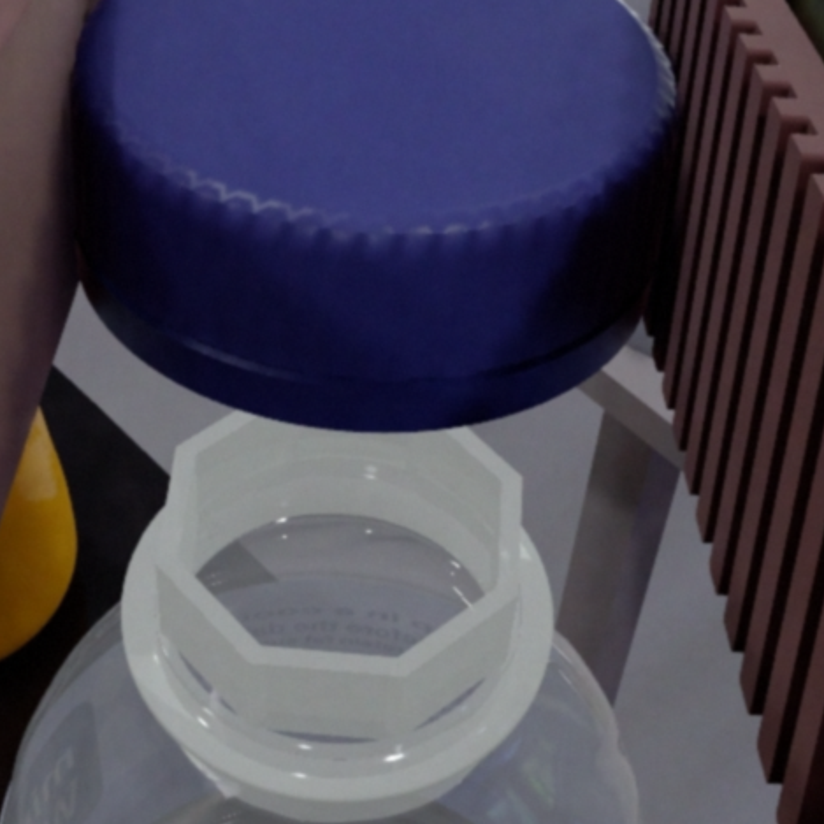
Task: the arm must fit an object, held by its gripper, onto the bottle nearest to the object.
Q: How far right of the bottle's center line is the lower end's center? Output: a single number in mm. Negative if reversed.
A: 0.3
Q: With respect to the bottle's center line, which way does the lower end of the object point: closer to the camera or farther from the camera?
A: closer
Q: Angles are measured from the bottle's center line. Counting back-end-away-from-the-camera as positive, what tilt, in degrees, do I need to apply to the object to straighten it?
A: -9 degrees
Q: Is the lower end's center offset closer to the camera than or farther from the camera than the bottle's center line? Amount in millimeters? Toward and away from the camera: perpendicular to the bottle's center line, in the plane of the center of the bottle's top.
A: 3.3 mm closer
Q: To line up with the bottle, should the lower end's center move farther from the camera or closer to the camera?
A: farther
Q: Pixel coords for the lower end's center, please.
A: [364, 242]
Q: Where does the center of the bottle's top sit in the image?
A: [343, 519]
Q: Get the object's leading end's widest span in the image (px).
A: 579
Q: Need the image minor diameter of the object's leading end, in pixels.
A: 341
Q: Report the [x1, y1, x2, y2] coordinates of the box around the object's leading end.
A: [73, 89, 652, 433]
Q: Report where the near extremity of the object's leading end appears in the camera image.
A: [354, 432]
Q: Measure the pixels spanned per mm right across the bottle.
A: 14.7
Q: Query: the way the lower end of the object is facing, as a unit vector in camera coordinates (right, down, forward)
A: [-0.06, 0.72, 0.69]
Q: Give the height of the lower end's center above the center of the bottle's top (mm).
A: 29.7
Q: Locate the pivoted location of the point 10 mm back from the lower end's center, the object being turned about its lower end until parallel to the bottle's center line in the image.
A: [373, 100]
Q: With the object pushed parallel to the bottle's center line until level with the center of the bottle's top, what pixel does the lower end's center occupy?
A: [345, 559]
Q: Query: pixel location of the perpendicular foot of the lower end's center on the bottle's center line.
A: [361, 199]
